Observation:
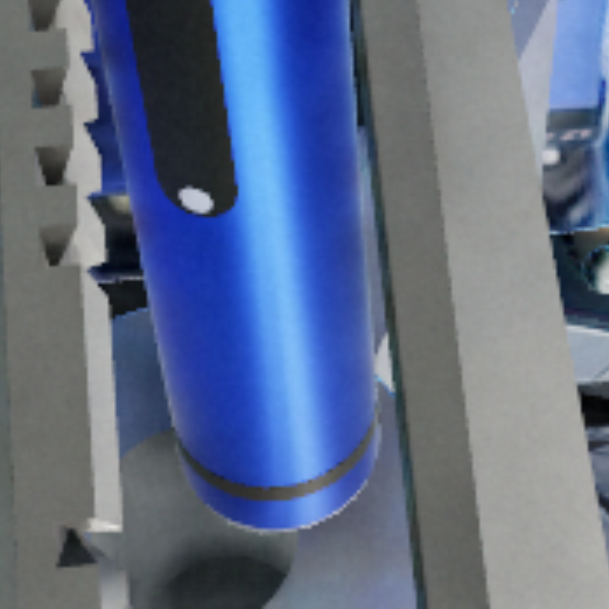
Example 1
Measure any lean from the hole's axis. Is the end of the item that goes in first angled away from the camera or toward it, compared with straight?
toward
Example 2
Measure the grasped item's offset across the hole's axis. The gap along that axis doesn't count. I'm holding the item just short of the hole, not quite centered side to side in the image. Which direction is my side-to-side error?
Rightward.
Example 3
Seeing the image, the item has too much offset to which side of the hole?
The right
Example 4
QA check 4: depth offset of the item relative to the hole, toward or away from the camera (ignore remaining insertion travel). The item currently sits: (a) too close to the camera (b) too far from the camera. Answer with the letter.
b
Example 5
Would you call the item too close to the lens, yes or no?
No
